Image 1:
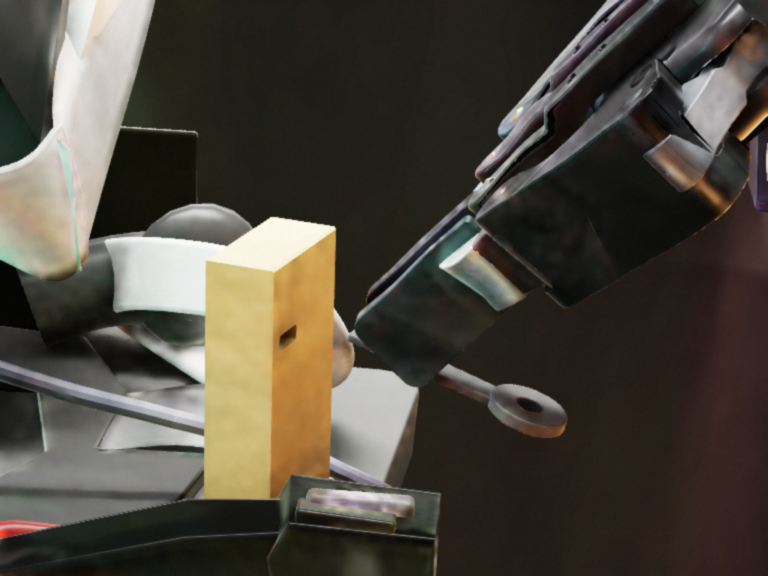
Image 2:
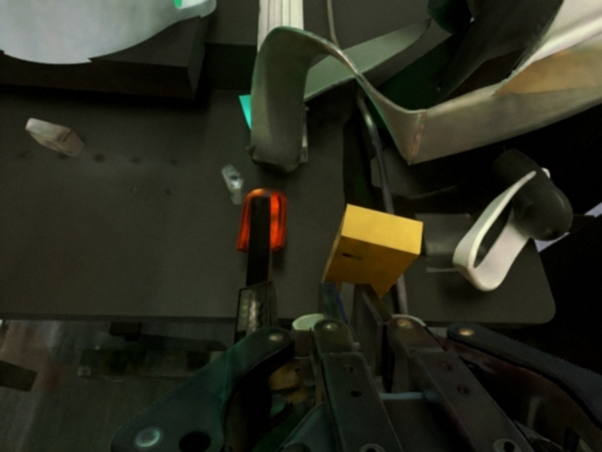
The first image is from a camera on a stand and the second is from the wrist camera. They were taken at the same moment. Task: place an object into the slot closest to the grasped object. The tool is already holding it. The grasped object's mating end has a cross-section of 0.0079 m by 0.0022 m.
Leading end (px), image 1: (353, 331)
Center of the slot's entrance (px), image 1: (287, 337)
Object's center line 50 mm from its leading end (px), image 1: (553, 424)
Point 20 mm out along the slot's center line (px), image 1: (369, 352)
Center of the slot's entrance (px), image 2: (351, 256)
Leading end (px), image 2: (350, 283)
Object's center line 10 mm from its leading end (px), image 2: (345, 305)
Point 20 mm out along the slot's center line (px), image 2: (344, 294)
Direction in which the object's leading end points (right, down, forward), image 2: [0.22, -0.95, 0.21]
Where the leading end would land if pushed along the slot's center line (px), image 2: (355, 253)
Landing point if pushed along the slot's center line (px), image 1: (290, 321)
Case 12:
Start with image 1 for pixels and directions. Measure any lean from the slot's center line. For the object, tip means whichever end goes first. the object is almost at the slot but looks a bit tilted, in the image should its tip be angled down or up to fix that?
its tip should be angled down.
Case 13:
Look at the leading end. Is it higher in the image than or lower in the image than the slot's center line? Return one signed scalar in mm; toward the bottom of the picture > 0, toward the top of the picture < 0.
-4
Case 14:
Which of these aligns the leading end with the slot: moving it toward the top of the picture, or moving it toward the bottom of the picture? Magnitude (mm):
Down, 4 mm
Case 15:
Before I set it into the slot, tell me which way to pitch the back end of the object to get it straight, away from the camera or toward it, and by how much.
Toward the camera by 8°
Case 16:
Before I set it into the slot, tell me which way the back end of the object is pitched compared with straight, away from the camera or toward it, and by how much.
Away from the camera by 8°
